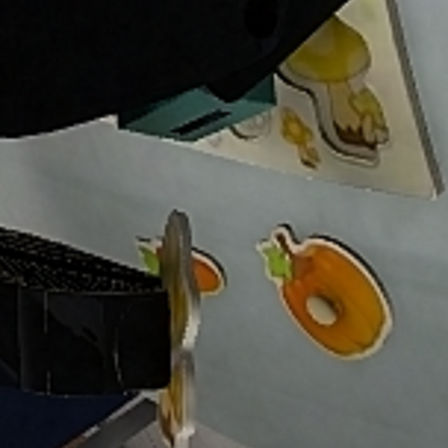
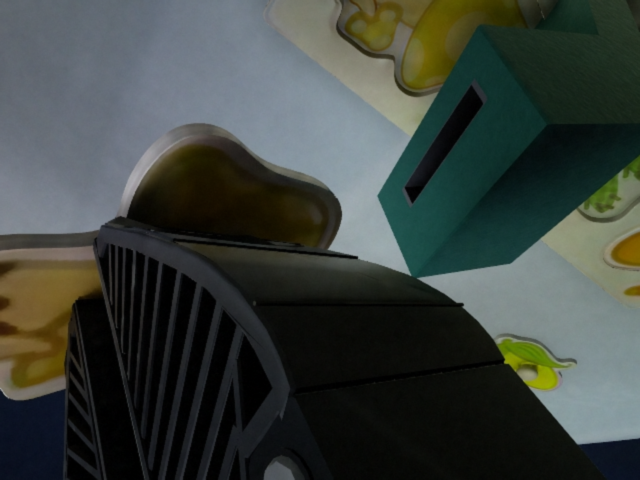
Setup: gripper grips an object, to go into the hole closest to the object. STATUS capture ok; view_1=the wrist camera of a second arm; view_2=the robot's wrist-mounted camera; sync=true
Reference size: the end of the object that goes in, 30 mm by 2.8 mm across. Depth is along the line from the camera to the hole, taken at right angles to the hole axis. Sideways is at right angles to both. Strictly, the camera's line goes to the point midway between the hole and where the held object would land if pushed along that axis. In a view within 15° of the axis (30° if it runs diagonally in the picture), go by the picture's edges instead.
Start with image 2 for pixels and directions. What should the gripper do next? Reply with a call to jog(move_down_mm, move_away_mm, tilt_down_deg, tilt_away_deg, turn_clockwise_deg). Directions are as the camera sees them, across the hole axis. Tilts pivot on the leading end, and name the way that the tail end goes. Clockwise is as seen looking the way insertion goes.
jog(-12.0, 5.7, -15, 3, 12)
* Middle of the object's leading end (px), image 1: (175, 213)
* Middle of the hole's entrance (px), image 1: (199, 123)
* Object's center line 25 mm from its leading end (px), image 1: (174, 298)
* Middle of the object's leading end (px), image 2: (338, 214)
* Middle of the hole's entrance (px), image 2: (438, 150)
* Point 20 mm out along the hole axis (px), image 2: (360, 153)
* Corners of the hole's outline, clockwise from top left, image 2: (471, 84), (483, 103), (412, 204), (404, 186)
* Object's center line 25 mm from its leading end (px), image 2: (218, 260)
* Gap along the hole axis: 28.4 mm
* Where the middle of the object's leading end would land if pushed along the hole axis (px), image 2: (456, 204)
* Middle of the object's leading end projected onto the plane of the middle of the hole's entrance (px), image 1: (166, 113)
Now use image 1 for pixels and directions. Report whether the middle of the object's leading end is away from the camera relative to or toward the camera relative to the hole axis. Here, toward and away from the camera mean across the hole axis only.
Toward
